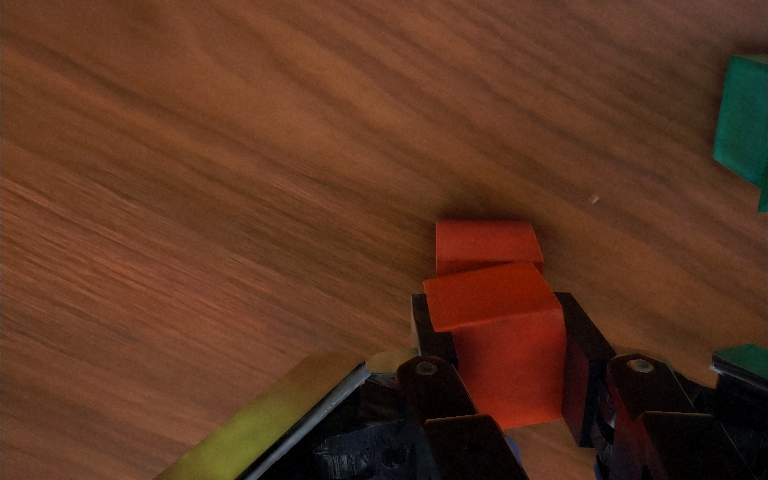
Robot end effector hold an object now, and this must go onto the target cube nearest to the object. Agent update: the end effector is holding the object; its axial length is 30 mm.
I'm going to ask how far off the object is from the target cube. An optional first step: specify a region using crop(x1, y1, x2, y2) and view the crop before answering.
crop(390, 190, 640, 440)
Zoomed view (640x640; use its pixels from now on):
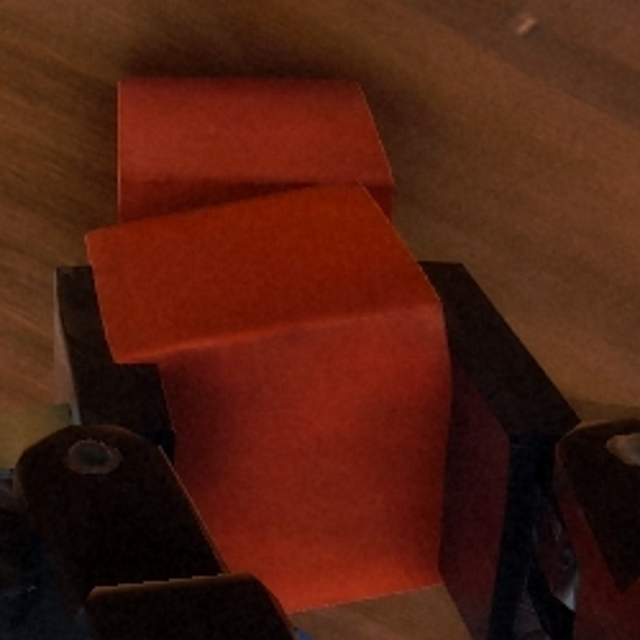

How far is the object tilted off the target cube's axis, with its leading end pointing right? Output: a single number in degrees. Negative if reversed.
-7

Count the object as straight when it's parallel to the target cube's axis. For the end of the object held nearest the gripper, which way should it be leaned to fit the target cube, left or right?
left

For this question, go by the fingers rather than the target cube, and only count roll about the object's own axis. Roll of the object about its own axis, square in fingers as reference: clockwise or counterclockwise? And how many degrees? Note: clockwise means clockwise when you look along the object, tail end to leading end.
11° counterclockwise

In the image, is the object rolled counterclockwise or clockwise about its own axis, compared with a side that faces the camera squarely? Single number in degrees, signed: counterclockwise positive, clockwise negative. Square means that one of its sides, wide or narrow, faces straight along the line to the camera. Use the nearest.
-11

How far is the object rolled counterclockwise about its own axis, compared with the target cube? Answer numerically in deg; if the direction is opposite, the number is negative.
10

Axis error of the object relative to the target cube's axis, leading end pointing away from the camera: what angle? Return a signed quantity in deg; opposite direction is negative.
3

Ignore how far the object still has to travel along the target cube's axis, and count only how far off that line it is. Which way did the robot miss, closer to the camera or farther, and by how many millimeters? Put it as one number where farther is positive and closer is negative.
+1 mm

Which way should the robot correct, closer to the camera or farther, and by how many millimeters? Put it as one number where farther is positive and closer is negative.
-1 mm

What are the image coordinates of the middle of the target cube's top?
(251, 305)

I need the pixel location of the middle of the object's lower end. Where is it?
(240, 326)

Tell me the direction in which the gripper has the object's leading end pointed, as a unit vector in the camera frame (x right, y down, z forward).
[-0.02, -0.31, 0.95]

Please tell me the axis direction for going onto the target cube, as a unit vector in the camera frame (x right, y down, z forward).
[0.08, -0.38, 0.92]

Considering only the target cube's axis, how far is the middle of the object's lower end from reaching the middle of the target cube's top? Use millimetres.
3 mm

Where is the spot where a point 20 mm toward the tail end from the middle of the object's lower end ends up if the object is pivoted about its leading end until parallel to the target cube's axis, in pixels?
(253, 429)

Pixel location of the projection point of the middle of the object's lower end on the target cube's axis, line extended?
(252, 317)

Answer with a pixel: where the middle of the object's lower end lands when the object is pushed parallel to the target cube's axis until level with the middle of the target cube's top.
(238, 313)
